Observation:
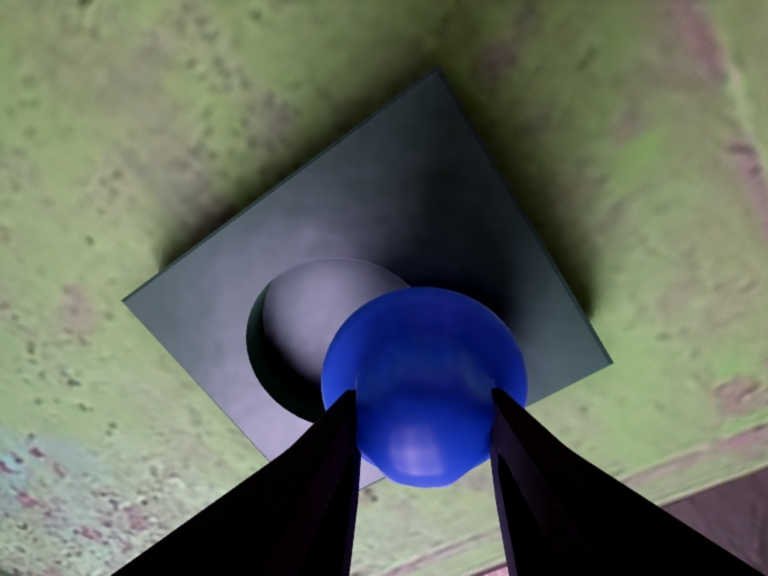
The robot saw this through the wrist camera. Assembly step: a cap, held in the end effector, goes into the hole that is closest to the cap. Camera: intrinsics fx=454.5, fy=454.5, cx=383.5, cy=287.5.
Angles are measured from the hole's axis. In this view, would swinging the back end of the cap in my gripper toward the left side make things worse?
Yes
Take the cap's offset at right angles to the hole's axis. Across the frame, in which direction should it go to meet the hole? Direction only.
left
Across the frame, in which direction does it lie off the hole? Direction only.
right
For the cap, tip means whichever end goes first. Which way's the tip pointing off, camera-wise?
Away from the camera.
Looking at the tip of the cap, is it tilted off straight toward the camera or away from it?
Away
